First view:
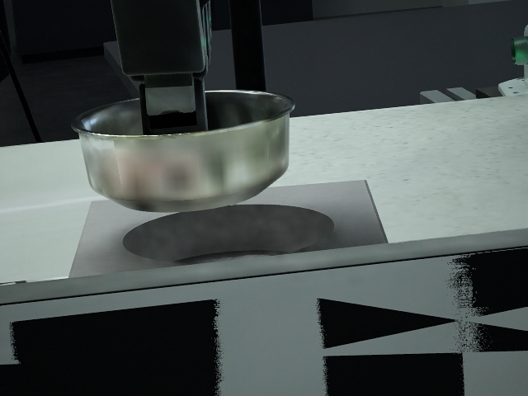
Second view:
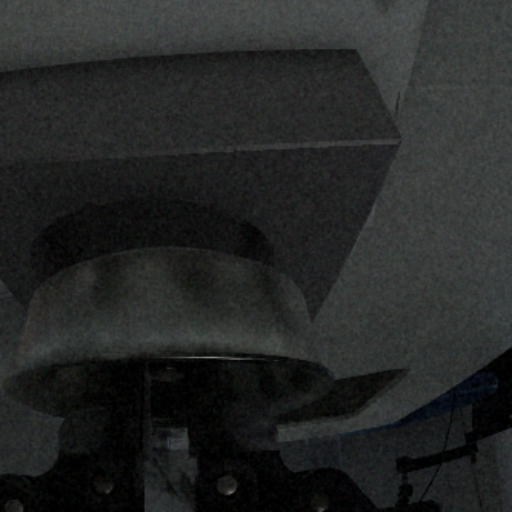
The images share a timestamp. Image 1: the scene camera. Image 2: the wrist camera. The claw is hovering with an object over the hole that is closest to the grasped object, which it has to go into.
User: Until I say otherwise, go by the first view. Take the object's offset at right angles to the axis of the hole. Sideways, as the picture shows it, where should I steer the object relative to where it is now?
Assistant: Further right
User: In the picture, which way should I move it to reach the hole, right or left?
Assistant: right
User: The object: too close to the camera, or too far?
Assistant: Too far
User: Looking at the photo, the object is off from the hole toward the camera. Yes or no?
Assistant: No
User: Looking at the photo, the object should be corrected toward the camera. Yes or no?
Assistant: Yes
